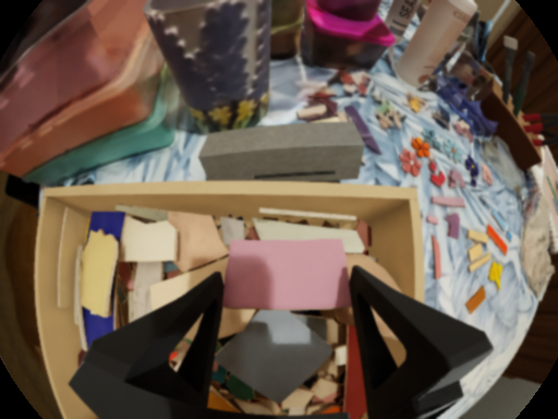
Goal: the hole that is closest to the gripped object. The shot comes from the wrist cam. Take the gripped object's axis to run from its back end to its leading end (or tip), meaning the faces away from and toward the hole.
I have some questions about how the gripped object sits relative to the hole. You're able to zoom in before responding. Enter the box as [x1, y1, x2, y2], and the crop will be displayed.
[160, 90, 440, 370]
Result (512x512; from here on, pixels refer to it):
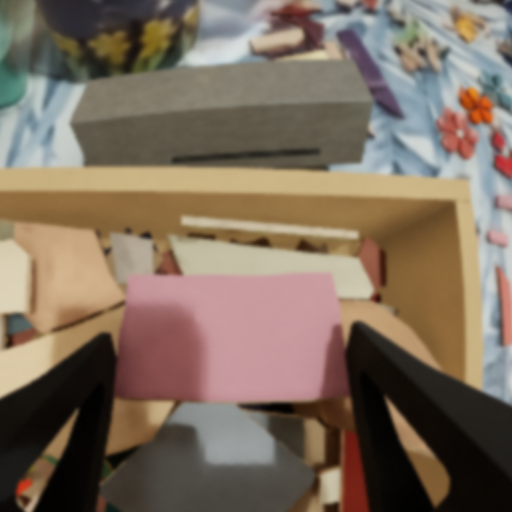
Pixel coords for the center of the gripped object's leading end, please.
[230, 276]
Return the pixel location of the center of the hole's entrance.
[245, 155]
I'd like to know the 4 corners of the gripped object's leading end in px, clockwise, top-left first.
[128, 274], [331, 270], [329, 275], [131, 278]
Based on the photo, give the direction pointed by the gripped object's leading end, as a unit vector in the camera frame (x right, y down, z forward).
[0.01, -0.79, 0.61]
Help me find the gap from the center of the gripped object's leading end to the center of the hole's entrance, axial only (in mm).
69.2
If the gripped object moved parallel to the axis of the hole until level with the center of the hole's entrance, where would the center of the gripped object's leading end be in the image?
[228, 140]
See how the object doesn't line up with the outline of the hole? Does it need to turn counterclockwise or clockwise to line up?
counterclockwise
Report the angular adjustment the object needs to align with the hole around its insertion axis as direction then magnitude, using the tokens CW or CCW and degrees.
CCW 4
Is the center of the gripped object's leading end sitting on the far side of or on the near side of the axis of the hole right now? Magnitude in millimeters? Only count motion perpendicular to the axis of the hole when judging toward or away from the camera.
9.5 mm to the near side
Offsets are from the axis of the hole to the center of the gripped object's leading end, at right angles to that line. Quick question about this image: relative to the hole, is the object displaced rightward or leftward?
It's displaced leftward.
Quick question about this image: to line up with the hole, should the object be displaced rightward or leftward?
It should be displaced rightward.
